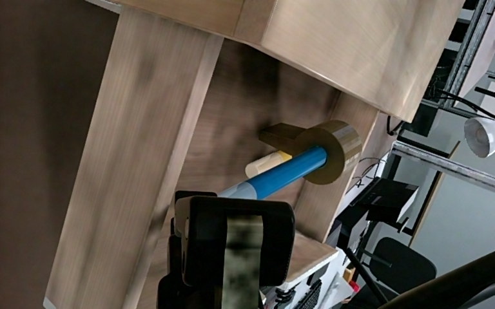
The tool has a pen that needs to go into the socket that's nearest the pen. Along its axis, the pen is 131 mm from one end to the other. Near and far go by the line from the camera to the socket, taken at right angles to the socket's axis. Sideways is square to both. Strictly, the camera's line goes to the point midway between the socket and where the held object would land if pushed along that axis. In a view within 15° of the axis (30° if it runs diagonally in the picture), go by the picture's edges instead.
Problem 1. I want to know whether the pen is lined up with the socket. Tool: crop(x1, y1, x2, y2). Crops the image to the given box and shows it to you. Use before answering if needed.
crop(270, 110, 370, 210)
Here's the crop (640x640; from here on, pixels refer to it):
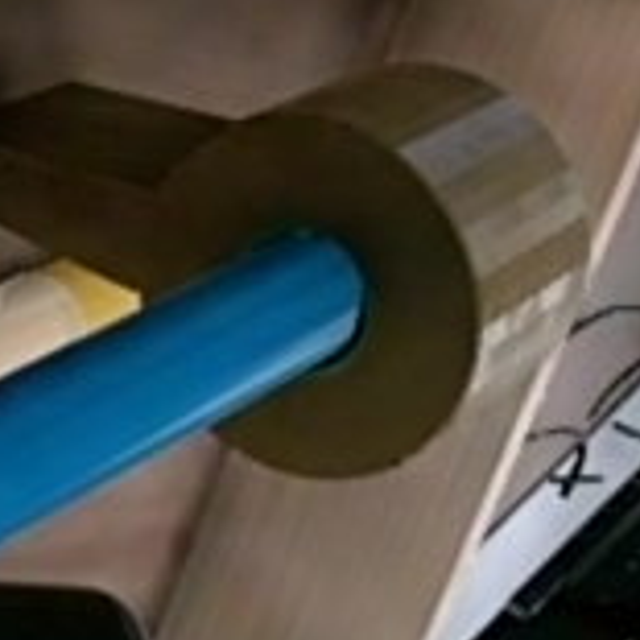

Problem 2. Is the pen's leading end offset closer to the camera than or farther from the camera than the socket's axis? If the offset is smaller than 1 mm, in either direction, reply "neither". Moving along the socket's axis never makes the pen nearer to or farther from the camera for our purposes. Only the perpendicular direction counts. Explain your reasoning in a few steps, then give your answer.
Leading end at (317, 287), socket at (299, 300)
Gap along the axis ≈ 2.8 mm
Pushed straight in, it lands at (327, 281)
Its miss has a component of 33.7 px closer to the camera
Scale that way ≈ 7.17 px/mm
Offset = 33.7 / 7.17 = 4.7 mm
Answer: Closer
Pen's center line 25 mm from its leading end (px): (212, 343)
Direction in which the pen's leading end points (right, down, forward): [0.61, -0.25, 0.75]
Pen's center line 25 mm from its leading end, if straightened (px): (217, 343)
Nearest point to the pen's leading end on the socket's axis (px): (289, 306)
